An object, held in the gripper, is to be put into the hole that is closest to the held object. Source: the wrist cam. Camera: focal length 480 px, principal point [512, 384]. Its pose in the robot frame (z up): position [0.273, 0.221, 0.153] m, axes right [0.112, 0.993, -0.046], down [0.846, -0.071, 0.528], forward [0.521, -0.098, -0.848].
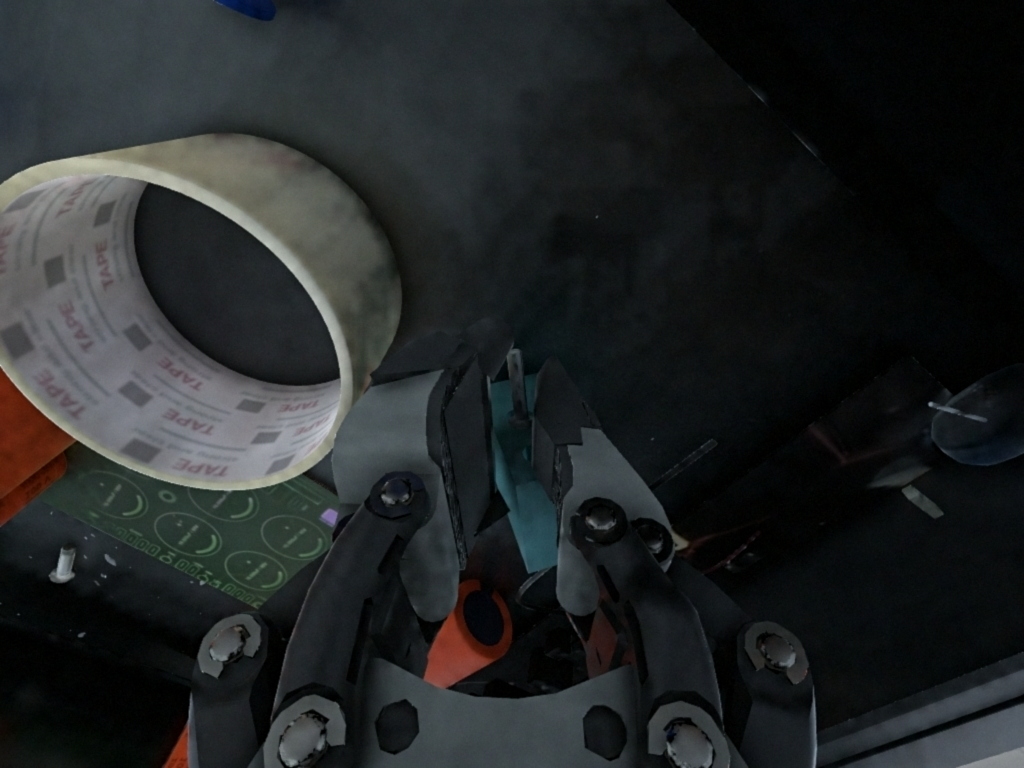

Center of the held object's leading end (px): [522, 424]
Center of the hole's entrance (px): [539, 453]
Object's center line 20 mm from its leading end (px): [514, 353]
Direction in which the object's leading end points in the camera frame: [0.11, 0.96, 0.24]
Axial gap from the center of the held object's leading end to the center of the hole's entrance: 0.0069 m
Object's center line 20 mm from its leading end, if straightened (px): [514, 361]
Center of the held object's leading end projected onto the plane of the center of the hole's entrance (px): [524, 444]
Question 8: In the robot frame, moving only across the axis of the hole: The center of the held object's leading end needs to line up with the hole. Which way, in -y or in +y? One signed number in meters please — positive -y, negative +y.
-0.0040
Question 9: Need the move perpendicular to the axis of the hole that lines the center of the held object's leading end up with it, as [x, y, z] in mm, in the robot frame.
[0.0, 4.0, 4.4]
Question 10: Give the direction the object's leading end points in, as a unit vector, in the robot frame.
[0.95, 0.02, 0.30]
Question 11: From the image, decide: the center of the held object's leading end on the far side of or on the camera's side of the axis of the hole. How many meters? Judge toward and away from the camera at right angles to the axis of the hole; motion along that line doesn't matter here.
Far side, 0.0047 m
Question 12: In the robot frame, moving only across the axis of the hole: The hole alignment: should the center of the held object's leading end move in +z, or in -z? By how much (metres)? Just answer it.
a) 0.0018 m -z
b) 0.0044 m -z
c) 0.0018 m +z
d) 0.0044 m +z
d
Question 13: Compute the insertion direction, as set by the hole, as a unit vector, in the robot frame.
[1.00, 0.00, 0.00]
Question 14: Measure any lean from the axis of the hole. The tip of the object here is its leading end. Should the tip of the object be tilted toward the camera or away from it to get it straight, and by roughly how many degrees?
Away from the camera, 17°
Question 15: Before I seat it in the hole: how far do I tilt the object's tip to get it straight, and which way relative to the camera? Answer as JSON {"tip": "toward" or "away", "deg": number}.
{"tip": "away", "deg": 17}
